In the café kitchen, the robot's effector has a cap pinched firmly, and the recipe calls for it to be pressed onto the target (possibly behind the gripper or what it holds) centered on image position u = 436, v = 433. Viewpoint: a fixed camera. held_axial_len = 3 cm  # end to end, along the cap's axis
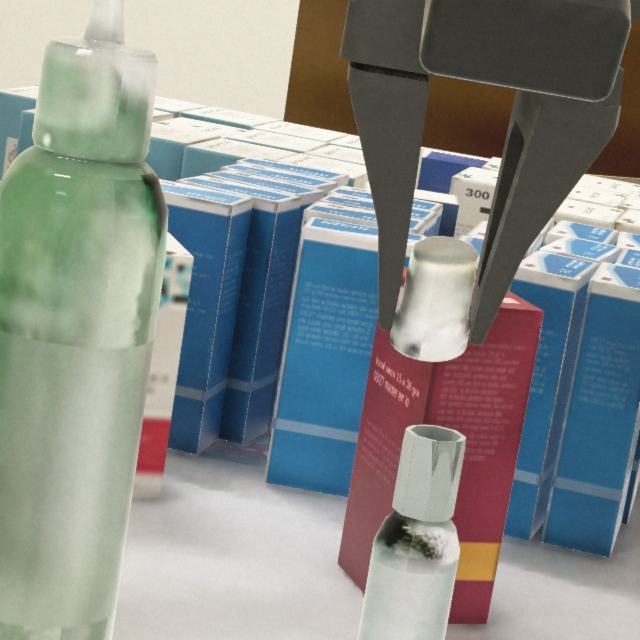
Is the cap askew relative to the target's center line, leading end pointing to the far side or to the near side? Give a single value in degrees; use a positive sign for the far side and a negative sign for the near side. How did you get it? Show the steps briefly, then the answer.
If it were straight, the cap would be seen about 77° from end-on
It's seen about 60° from end-on
Its top leans 77 - 60 = 17° to the near side, so its leading end points to the far side
So: +17
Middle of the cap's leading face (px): (428,343)
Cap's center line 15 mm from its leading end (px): (436,296)
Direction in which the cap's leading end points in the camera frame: [-0.13, 0.85, 0.50]
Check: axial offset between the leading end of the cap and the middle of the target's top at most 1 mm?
No
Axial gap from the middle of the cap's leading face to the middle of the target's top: 25.3 mm
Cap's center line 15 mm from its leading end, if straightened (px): (436,291)
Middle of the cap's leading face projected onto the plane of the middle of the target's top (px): (413,429)
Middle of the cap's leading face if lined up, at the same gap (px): (451,347)
